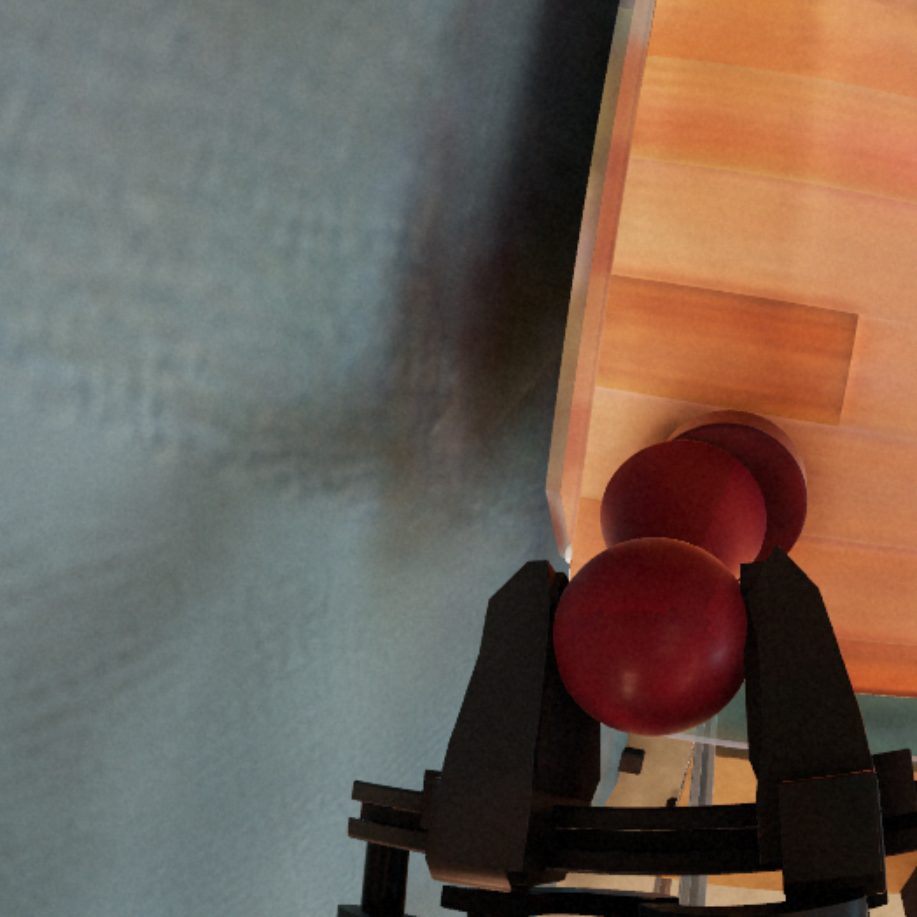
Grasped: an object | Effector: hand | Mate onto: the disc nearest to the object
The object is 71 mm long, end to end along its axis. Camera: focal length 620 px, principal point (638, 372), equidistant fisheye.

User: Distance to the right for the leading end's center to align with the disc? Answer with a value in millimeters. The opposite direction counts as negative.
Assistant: 9.1
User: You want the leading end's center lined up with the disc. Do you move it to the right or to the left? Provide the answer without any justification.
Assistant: Right
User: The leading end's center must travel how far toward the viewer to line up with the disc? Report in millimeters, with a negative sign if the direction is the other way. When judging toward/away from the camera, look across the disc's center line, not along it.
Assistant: 3.7
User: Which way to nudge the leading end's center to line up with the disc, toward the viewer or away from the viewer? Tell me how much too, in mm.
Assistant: 3.7 mm toward
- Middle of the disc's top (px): (723, 507)
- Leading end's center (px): (683, 519)
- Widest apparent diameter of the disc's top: 171 px
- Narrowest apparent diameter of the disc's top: 160 px
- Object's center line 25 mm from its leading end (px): (673, 561)
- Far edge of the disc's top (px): (713, 584)
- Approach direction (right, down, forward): [0.13, -0.11, 0.99]
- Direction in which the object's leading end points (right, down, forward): [0.15, -0.11, 0.98]
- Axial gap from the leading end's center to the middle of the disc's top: 0.5 mm
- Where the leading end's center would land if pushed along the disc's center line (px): (683, 518)
